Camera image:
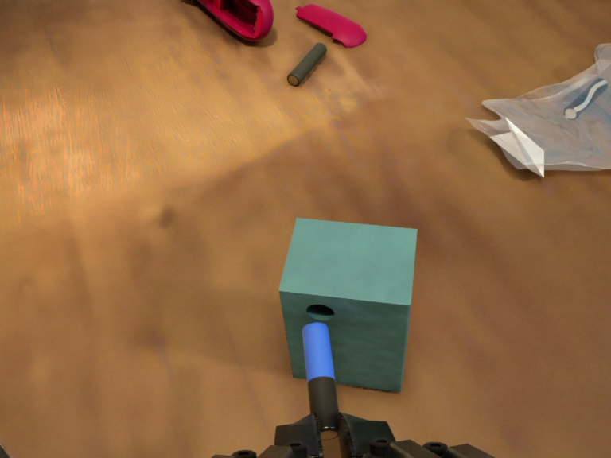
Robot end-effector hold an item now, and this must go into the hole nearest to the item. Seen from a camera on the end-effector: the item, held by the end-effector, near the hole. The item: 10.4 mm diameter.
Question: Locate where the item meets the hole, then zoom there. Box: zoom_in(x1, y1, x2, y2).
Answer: zoom_in(210, 280, 370, 440)
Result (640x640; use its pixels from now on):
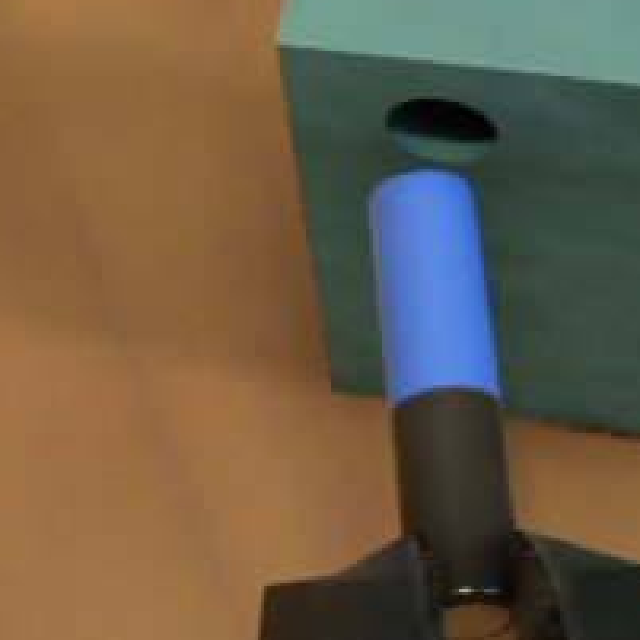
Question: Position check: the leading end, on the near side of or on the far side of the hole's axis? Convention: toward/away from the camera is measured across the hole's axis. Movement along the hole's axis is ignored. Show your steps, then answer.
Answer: Leading end at (419, 187), hole at (441, 130)
Gap along the axis ≈ 5.0 mm
Pushed straight in, it lands at (428, 144)
Its miss has a component of 16.3 px to the far side
Scale that way ≈ 5.41 px/mm
Offset = 16.3 / 5.41 = 3.0 mm
Final answer: Far side
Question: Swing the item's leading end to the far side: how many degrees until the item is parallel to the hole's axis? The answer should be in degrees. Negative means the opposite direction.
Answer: -2
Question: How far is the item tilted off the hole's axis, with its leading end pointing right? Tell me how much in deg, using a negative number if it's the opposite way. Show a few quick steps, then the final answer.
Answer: Leading end at (419, 187)
30 mm back along its center line: (451, 469)
If it were straight, that would be at (364, 466)
The difference has a component of 86.3 px right
At about 11.0 px/mm, that's 86.3 / 11.0 = 7.8 mm
Its back end leans asin(7.8 / 30) = 15° that way, so its leading end points left
Final answer: -15
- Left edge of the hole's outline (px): (385, 119)
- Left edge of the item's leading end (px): (368, 188)
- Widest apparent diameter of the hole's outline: 114 px
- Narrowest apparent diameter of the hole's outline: 62 px
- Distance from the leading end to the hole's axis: 3.2 mm
